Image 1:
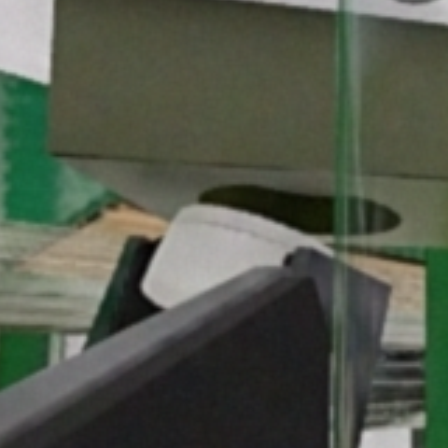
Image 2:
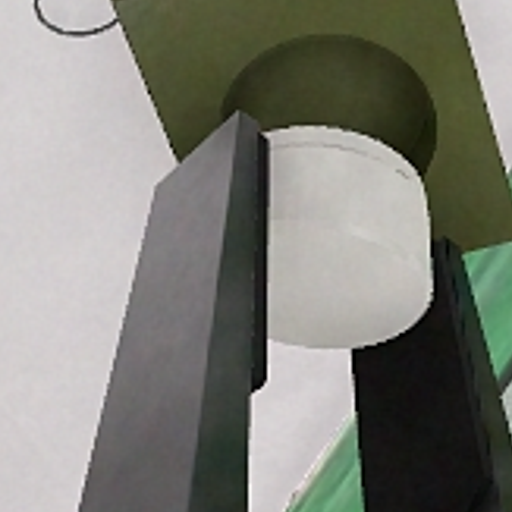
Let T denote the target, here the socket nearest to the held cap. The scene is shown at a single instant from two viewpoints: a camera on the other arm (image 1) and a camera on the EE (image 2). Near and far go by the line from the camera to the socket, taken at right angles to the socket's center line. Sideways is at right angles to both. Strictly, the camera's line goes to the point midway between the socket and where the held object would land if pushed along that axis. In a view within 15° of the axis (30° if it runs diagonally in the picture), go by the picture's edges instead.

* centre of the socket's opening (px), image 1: (306, 213)
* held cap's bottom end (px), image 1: (276, 251)
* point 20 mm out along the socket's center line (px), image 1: (305, 296)
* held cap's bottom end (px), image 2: (318, 195)
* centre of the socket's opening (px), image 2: (327, 133)
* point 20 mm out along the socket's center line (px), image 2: (333, 199)
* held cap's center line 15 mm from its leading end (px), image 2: (314, 272)
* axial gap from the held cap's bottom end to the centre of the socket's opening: 10 mm
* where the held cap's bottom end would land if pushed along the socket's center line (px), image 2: (316, 161)
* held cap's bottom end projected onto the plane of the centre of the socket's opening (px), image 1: (277, 207)
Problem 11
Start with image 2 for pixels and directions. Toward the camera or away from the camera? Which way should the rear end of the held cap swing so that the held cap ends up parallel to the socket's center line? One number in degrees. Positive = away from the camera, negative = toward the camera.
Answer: -18
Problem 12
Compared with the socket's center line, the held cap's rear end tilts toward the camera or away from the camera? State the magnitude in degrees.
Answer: away, 18°
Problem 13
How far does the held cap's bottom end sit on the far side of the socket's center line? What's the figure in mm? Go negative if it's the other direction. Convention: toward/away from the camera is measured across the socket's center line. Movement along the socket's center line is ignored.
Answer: 6
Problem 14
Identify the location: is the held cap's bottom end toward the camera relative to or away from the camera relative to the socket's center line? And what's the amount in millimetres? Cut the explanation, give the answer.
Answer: away, 6 mm
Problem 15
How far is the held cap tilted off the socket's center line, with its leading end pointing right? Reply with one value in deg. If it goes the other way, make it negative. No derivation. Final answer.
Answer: 6
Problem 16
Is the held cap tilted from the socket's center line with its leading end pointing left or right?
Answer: right
